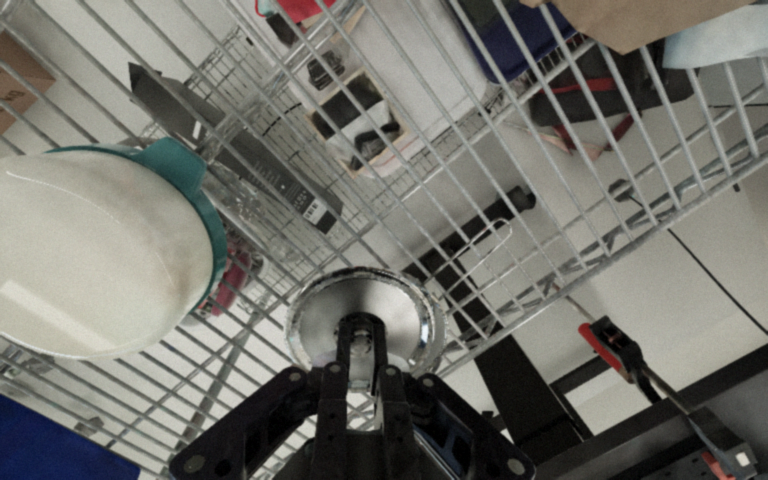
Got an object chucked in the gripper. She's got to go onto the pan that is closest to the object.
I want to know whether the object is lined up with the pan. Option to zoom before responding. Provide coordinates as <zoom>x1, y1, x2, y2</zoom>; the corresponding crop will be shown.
<zoom>190, 110, 560, 480</zoom>
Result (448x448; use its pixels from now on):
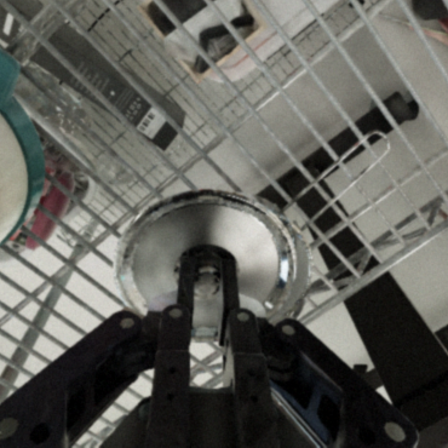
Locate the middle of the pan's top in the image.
(233,276)
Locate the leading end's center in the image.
(206,267)
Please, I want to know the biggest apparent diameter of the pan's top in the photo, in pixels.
162 px
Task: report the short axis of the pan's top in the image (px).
133 px
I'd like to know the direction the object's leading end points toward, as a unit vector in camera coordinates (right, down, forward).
[-0.06, -0.35, 0.94]
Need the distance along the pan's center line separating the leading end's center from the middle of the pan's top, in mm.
15.1 mm
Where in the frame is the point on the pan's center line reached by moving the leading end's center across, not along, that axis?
(235,294)
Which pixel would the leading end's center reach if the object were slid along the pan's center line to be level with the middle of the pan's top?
(206,251)
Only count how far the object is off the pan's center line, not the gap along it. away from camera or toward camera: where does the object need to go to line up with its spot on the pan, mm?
away from camera, 19.0 mm
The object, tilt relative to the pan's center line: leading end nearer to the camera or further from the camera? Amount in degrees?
Further, 0.7°
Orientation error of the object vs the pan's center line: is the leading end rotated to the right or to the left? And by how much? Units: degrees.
Left, 0.1°
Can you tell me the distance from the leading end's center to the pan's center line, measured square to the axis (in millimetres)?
24.5 mm
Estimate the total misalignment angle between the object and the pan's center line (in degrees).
0.7°
